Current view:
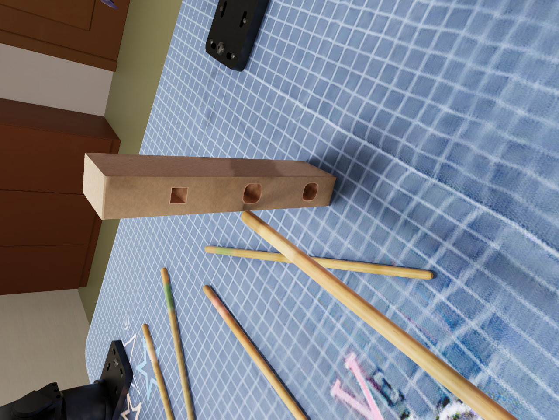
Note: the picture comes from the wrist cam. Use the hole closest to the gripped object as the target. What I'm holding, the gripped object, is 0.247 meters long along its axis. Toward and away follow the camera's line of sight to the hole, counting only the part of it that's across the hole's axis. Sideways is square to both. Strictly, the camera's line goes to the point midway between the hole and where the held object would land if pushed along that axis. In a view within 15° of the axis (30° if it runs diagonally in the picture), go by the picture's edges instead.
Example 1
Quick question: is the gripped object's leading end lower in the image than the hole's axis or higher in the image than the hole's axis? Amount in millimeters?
lower, 13.1 mm
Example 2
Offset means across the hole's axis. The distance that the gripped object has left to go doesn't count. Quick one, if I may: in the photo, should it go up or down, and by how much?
Up, 13.1 mm
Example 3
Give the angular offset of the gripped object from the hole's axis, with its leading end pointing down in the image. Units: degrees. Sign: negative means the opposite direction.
-1
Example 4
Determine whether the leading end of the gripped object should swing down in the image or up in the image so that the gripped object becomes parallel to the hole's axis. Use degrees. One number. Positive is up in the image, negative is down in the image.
-1
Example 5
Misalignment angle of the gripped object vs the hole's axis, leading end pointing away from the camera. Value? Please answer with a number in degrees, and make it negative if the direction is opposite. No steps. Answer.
1
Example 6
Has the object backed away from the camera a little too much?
No
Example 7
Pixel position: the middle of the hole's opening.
[252, 193]
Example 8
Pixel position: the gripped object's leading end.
[244, 214]
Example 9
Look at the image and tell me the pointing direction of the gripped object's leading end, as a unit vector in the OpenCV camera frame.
[-0.57, -0.40, 0.72]
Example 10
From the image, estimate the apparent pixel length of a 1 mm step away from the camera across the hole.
1.2
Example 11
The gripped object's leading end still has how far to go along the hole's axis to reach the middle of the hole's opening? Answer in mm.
8.3 mm
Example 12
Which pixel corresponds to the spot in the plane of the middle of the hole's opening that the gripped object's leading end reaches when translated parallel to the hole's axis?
[237, 209]
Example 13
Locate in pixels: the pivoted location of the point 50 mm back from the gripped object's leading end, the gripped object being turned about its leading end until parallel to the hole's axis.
[296, 253]
